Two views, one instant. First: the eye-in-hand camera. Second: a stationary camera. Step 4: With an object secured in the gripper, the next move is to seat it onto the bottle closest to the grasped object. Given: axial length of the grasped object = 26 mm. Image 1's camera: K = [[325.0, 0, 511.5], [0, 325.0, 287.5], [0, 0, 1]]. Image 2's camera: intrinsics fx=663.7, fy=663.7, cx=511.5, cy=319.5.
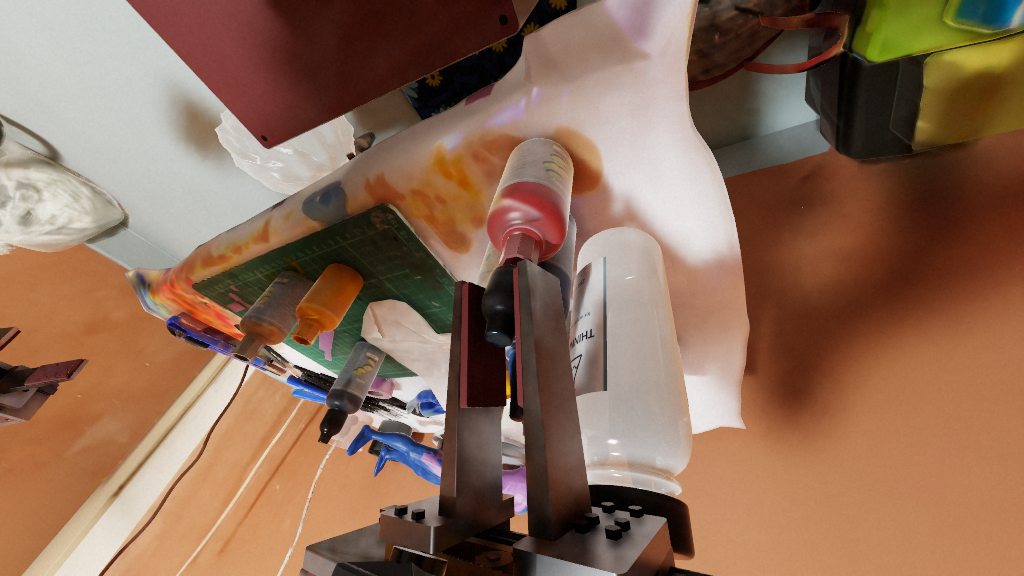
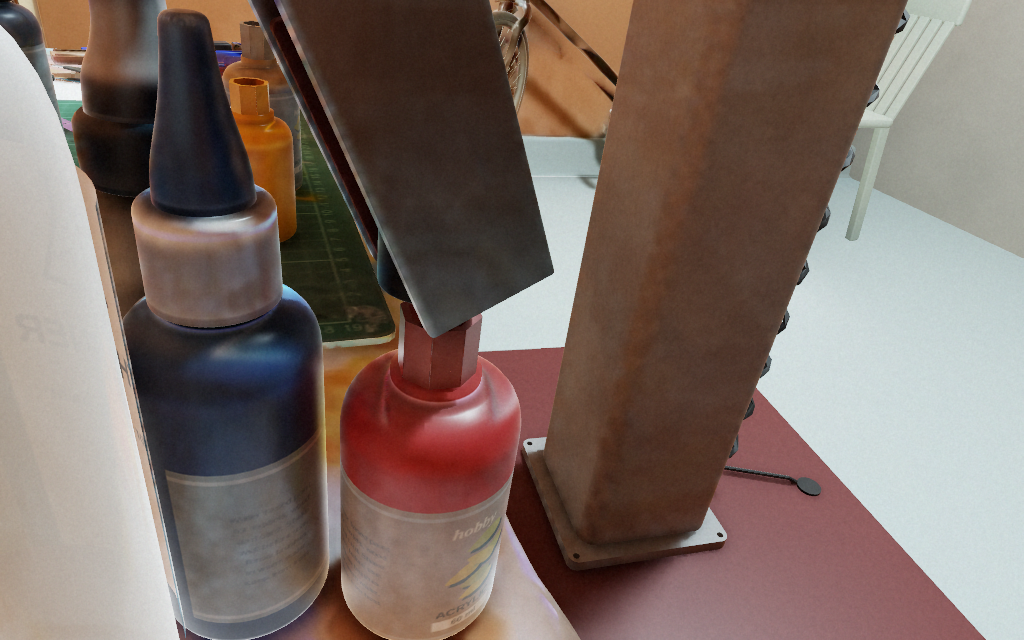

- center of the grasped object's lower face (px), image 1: (514, 281)
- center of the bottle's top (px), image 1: (517, 267)
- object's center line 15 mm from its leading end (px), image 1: (506, 313)
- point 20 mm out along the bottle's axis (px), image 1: (507, 308)
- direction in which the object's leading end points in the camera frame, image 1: [0.20, -0.76, 0.61]
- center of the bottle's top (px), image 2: (441, 310)
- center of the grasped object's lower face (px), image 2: (433, 281)
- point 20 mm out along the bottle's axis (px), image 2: (450, 205)
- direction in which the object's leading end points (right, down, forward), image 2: [-0.10, 0.87, 0.49]
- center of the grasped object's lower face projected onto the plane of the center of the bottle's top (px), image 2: (431, 308)
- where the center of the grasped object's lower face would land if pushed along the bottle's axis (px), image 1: (517, 270)
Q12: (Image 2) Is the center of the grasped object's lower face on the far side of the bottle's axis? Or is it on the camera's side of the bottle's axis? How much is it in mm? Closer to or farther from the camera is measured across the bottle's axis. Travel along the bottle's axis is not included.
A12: 0.4 mm to the far side
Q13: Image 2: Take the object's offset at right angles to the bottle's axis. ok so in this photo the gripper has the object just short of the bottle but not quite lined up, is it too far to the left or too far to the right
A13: too far to the left
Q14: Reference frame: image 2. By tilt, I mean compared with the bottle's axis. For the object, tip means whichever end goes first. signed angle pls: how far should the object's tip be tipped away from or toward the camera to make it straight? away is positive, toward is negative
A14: +2°
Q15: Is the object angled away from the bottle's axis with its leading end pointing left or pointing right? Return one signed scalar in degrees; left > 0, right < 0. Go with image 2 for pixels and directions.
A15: -1
